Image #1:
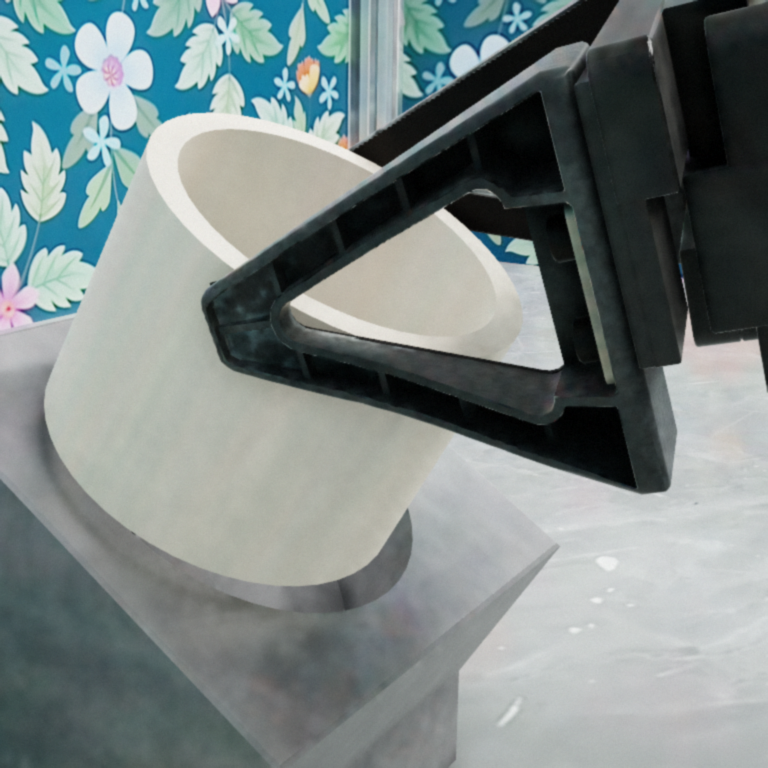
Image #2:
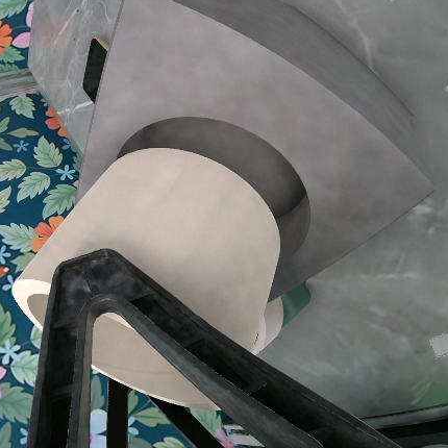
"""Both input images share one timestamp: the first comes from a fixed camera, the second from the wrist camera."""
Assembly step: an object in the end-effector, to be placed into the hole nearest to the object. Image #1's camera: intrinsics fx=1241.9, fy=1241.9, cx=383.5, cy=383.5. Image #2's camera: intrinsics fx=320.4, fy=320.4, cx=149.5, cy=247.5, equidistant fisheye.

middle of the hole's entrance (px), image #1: (251, 468)
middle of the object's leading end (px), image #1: (226, 447)
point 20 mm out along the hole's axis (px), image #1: (290, 403)
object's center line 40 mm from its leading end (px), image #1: (303, 301)
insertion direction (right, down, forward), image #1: [-0.48, 0.73, 0.49]
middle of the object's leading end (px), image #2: (183, 232)
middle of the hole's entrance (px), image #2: (205, 210)
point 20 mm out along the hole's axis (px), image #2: (190, 247)
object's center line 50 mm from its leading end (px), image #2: (127, 336)
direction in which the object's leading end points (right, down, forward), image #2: [0.43, -0.72, 0.55]
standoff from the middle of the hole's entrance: 7.3 mm
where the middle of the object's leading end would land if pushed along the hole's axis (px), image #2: (188, 220)
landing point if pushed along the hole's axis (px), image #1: (212, 471)
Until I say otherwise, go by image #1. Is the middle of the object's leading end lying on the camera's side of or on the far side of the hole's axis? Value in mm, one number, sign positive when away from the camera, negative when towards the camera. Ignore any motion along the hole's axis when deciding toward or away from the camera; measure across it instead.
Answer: -8.3
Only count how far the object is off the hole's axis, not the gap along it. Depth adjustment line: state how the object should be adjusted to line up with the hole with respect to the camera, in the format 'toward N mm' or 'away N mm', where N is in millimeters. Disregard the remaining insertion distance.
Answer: away 8.3 mm
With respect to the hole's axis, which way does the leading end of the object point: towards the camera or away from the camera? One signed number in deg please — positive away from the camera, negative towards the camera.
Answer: -1
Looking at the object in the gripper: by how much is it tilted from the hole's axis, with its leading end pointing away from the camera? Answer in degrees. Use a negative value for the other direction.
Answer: -1
